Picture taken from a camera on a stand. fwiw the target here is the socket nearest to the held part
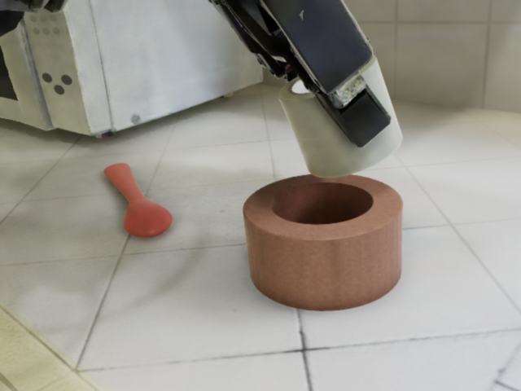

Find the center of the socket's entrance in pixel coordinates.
(321, 201)
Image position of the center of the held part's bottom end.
(354, 152)
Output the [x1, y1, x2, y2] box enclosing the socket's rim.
[270, 182, 373, 224]
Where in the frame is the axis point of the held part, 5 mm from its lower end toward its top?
(351, 144)
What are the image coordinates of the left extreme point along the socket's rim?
(270, 203)
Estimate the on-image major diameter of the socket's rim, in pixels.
103 px
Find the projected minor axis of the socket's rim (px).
42 px
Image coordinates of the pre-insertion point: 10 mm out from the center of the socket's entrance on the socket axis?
(320, 185)
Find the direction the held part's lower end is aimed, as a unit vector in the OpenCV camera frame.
[0.39, 0.83, 0.39]
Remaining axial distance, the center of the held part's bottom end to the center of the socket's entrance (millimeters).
21 mm
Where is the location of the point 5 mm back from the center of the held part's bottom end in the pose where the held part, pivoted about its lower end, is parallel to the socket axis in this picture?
(353, 144)
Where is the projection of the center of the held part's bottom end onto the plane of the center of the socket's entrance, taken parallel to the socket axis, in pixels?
(354, 186)
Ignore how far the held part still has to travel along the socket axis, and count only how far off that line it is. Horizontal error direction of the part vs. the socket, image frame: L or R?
R
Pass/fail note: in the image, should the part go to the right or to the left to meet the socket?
To the left
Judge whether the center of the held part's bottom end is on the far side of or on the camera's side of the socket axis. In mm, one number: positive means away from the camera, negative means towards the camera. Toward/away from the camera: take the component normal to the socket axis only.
+21
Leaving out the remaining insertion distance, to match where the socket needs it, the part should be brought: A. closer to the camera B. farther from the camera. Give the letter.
A
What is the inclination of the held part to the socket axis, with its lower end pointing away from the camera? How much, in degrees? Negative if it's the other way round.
+4
